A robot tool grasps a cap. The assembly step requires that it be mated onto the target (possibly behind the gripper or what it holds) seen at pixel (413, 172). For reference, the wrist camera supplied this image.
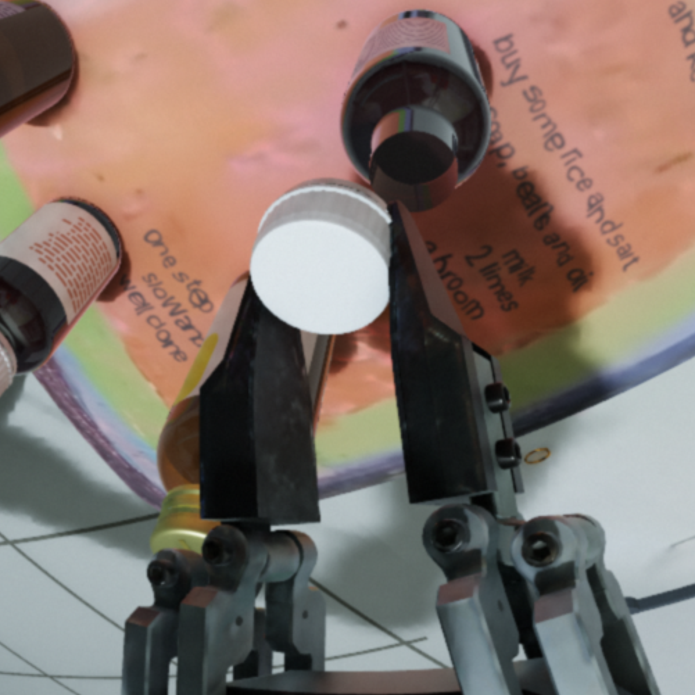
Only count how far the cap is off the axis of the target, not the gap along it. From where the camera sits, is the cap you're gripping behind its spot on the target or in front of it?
Behind

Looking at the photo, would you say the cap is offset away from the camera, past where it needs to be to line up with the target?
Yes

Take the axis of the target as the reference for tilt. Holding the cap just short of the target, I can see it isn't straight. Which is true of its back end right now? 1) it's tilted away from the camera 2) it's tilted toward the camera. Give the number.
1

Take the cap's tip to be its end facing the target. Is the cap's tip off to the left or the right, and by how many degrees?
The right, 2°

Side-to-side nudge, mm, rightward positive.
14.8 mm

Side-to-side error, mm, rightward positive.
-14.8 mm
